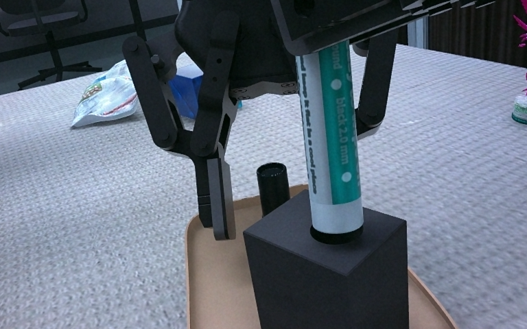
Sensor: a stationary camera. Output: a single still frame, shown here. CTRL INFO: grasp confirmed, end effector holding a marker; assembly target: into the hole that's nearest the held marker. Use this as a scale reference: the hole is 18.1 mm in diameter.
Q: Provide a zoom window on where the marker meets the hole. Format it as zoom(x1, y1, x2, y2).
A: zoom(200, 40, 480, 320)
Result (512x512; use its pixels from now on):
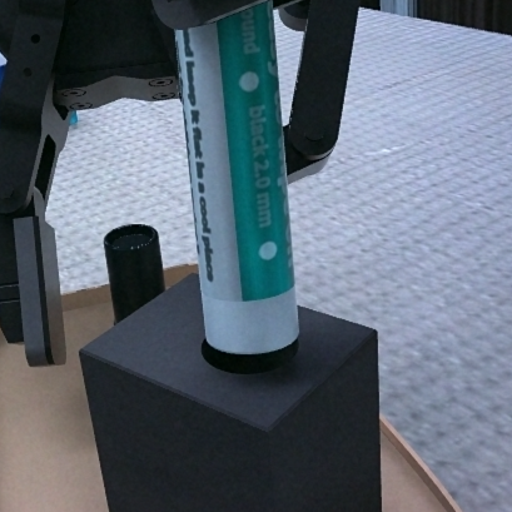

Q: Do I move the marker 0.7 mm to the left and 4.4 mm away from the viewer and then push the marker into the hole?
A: No. Tilt the marker's upper end 10 degrees toward the viewer, pivoting on its leading end. Then make that move, and slide it straight in.

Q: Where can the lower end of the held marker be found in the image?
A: (252, 336)

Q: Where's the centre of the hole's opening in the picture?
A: (249, 345)

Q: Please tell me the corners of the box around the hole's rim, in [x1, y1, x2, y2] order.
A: [201, 319, 298, 374]

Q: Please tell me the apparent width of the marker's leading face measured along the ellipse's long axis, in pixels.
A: 93 px

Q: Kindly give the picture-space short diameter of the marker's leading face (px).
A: 36 px

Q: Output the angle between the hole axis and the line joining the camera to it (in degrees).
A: 56 degrees

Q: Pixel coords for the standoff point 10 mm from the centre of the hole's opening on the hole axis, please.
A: (245, 299)

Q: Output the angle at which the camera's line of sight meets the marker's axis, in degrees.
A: 67 degrees

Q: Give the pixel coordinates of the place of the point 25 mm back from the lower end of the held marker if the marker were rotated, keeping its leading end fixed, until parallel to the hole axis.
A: (240, 211)

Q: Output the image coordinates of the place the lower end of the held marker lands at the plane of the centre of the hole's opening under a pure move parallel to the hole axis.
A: (254, 358)

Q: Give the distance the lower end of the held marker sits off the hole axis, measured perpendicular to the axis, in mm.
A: 4.5 mm
